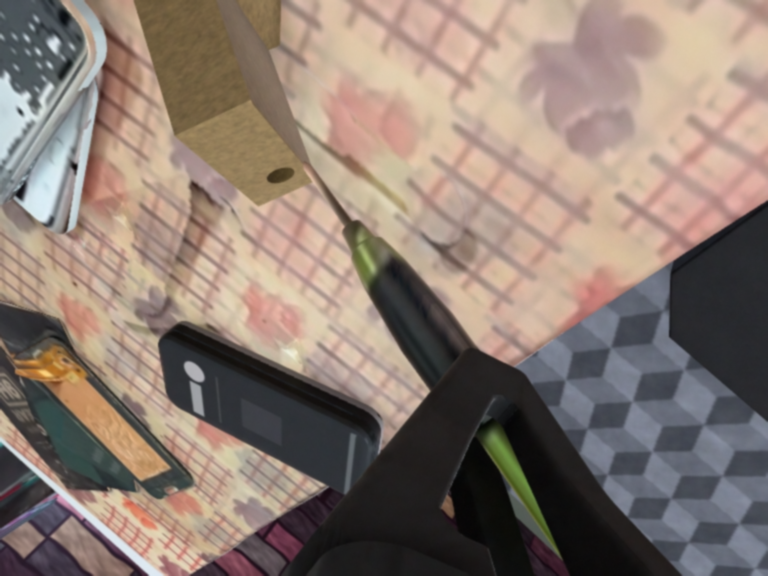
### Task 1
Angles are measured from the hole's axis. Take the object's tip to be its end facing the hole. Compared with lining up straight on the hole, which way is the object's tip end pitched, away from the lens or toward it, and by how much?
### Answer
Away from the lens, 14°

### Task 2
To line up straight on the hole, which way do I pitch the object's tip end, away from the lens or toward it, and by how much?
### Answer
Toward the lens, 14°

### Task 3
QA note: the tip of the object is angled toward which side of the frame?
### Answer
Left

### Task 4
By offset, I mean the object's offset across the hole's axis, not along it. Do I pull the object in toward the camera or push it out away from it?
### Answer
Push it out away from the camera, 6.5 mm.

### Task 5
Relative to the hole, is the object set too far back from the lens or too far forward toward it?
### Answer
Too far forward toward the lens, 6.5 mm.

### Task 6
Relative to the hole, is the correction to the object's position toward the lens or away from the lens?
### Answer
Away from the lens

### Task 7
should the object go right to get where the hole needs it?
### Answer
no
